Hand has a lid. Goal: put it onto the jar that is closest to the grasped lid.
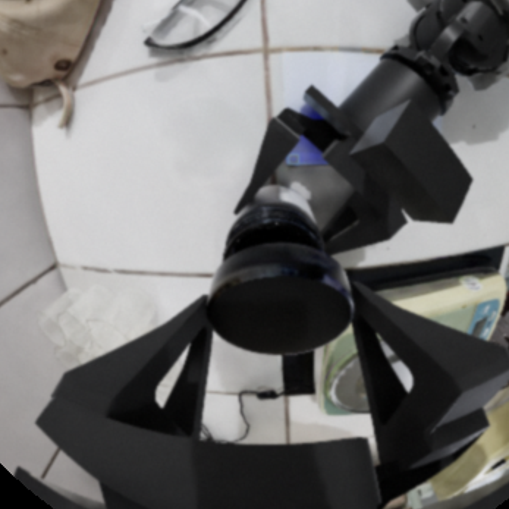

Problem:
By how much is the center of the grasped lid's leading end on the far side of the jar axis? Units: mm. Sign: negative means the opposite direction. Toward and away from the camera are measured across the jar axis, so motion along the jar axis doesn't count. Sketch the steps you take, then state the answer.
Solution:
Leading end at [280, 294], jar at [273, 272]
Gap along the axis ≈ 23.1 mm
Pushed straight on, it lands at [280, 271]
Its miss has a component of 1.2 px nearer to the camera
Scale that way ≈ 1.56 px/mm
Offset = 1.2 / 1.56 = 0.8 mm
Final answer: -0.8
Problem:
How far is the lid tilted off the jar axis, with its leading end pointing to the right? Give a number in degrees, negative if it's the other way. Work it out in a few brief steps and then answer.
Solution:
Leading end at [280, 294]
10 mm back along its center line: [280, 311]
If it were straight, that would be at [280, 307]
The difference has a component of 0.7 px to the right
At about 2.26 px/mm, that's 0.7 / 2.26 = 0.3 mm
Its rear end leans asin(0.3 / 10) = 2° that way, so its leading end points to the left
Final answer: -2
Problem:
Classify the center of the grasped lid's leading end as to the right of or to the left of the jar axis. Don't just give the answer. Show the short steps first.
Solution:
Leading end at [280, 294], jar at [273, 272]
Gap along the axis ≈ 23.1 mm
Pushed straight on, it lands at [280, 271]
Its miss has a component of 6.4 px to the right
Scale that way ≈ 1.82 px/mm
Offset = 6.4 / 1.82 = 3.5 mm
Final answer: Right
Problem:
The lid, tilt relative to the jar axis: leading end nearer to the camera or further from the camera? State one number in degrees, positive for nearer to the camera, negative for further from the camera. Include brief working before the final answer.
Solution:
Leading end at [280, 294]
10 mm back along its center line: [280, 311]
If it were straight, that would be at [280, 307]
The difference has a component of 4.6 px further from the camera
At about 1.74 px/mm, that's 4.6 / 1.74 = 2.6 mm
Its rear end leans asin(2.6 / 10) = 15° that way, so its leading end points nearer to the camera
Final answer: 15
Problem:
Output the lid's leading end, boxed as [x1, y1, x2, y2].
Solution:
[211, 241, 347, 330]
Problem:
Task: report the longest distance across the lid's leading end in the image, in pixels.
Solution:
136 px
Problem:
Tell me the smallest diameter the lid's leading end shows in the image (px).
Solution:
89 px
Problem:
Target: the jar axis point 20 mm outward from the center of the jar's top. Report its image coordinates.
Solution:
[272, 292]
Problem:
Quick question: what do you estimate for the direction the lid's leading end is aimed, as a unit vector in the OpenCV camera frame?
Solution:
[-0.01, -0.48, 0.88]
